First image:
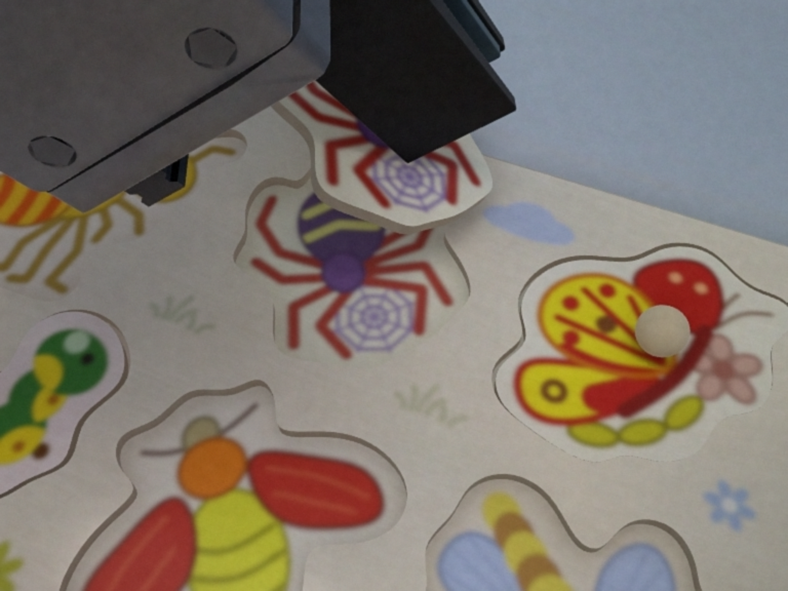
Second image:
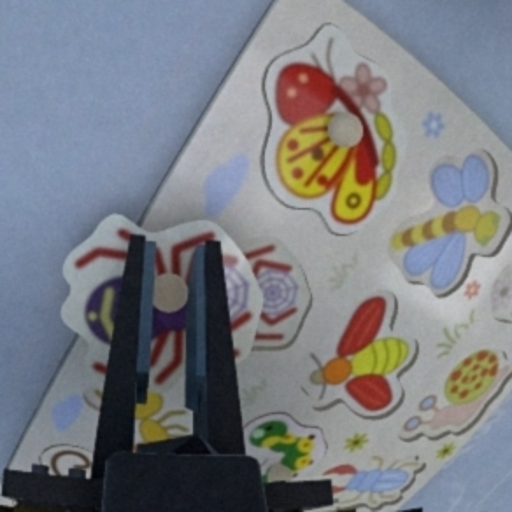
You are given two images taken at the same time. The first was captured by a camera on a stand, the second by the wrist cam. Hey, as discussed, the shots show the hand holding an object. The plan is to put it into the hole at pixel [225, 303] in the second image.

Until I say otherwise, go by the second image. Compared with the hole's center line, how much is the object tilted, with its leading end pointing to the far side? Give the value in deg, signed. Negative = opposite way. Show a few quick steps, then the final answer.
Leading end at (160, 302)
10 mm back along its center line: (161, 305)
If it were straight, that would be at (160, 317)
The difference has a component of 10.6 px to the near side
At about 2.79 px/mm, that's 10.6 / 2.79 = 3.8 mm
Its back end leans asin(3.8 / 10) = 22° that way, so its leading end points to the far side
Final answer: 22
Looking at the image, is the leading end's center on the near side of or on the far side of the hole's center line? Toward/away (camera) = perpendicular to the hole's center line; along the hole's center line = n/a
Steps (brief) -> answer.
The second image: leading end at (160, 302), hole at (225, 303)
The first image: leading end at (383, 125), hole at (356, 248)
Let g be the gap along the axis, d the offset away from the second image's camera, and s the offset to the right in the second image
s ≈ -22.9 mm
In the second image it looks -6.3 mm out along the axis: 0.49 g + 0.87 d + 0.11 s = -6.3
In the first image it looks 31.2 mm out along the axis: 0.58 g - 0.18 d - 0.79 s = 31.2
Solving: g = 18.1 mm, d = -14.5 mm
Final answer: Near side
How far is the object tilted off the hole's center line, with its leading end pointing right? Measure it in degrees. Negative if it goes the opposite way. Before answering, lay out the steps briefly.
Leading end at (160, 302)
10 mm back along its center line: (161, 305)
If it were straight, that would be at (160, 317)
The difference has a component of 2.7 px right
At about 3.18 px/mm, that's 2.7 / 3.18 = 0.8 mm
Its back end leans asin(0.8 / 10) = 5° that way, so its leading end points left
Final answer: -5
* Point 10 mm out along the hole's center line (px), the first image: (355, 225)
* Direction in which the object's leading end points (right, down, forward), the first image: [-0.39, 0.51, 0.76]
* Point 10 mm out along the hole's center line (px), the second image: (229, 316)
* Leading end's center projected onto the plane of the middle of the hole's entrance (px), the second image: (159, 280)
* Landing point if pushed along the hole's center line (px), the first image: (384, 171)
